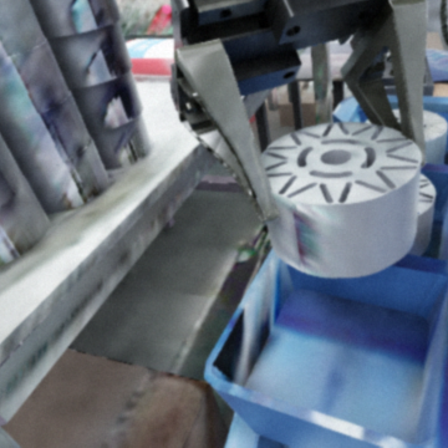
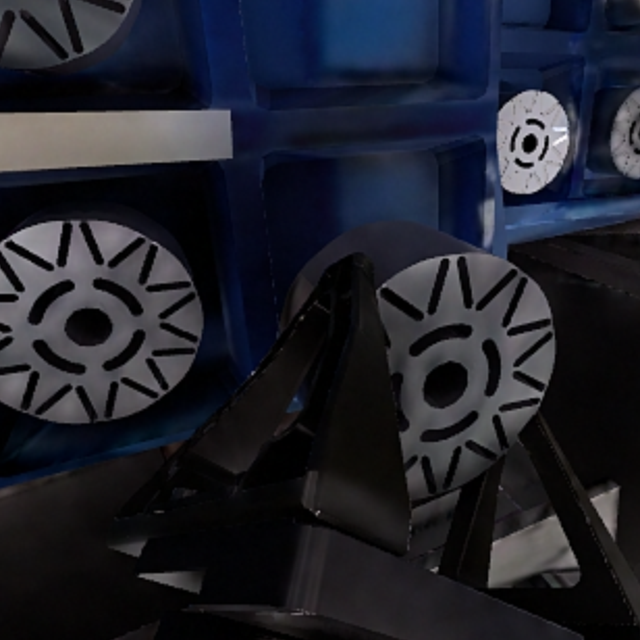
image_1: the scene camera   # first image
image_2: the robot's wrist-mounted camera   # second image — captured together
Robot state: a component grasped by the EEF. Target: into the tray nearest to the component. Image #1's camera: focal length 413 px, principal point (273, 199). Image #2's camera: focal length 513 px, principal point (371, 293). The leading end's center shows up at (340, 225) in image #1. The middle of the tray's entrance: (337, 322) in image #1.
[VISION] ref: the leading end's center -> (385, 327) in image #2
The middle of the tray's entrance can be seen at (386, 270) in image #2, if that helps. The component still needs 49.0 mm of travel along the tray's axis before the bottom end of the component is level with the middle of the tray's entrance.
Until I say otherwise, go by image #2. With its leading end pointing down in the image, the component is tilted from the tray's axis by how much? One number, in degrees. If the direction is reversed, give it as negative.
-1
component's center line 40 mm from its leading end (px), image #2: (444, 384)
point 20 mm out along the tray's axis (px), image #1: (336, 297)
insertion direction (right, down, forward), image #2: [-0.39, -0.31, 0.87]
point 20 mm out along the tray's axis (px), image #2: (406, 284)
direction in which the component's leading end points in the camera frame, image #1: [0.14, 0.81, 0.56]

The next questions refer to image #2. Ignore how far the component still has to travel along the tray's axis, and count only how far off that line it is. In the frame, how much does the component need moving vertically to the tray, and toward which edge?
3.8 mm, toward the top edge

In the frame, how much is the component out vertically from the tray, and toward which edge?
3.8 mm, toward the bottom edge
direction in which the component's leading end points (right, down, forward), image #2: [-0.39, -0.33, 0.86]
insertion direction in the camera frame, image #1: [0.13, 0.81, 0.57]
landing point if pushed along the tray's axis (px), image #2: (338, 285)
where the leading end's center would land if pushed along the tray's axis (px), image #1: (343, 290)
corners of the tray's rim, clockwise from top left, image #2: (256, 151), (487, 133), (480, 356), (287, 405)
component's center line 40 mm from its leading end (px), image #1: (335, 158)
